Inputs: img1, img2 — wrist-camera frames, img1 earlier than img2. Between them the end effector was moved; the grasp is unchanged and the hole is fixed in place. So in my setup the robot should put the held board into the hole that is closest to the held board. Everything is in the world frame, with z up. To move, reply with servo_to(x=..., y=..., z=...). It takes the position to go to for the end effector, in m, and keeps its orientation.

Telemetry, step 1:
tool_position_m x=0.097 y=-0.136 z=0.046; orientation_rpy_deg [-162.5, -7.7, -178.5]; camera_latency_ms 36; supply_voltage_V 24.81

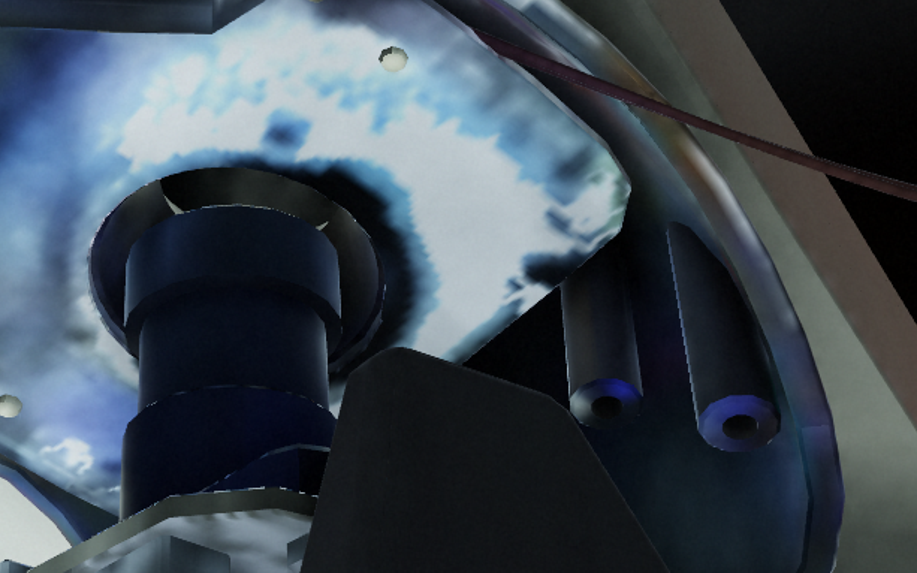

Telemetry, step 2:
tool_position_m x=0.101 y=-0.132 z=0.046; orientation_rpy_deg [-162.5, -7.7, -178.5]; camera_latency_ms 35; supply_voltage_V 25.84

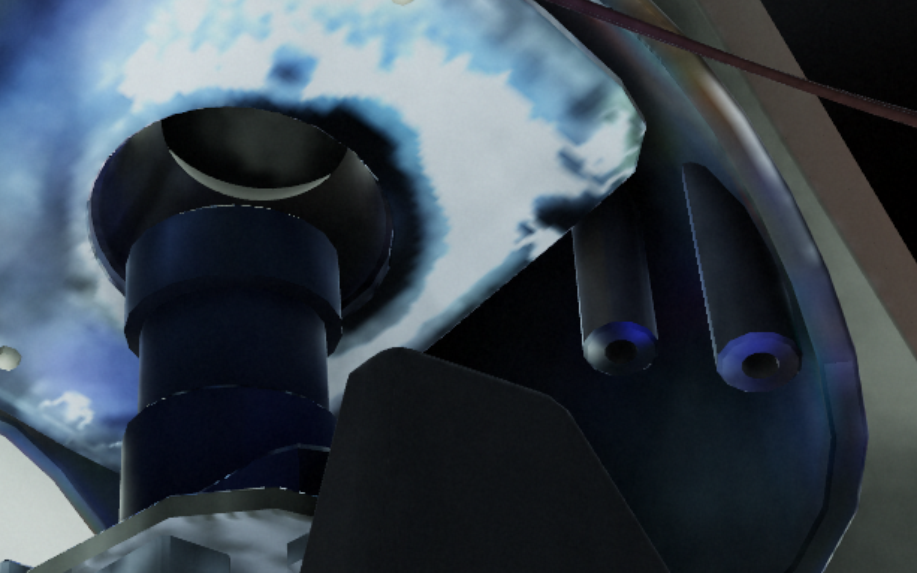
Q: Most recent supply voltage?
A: 25.84 V

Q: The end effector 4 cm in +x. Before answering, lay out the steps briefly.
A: Now at x=0.101 y=-0.132 z=0.046
Move by x=0.040 y=0.000 z=0.000
x: 0.101 + 0.040 = 0.141
y: -0.132 + 0.000 = -0.132
z: 0.046 + 0.000 = 0.046
Final answer: servo_to(x=0.141, y=-0.132, z=0.046)

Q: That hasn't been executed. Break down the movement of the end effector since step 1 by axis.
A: x=0.004 y=0.004 z=0.000
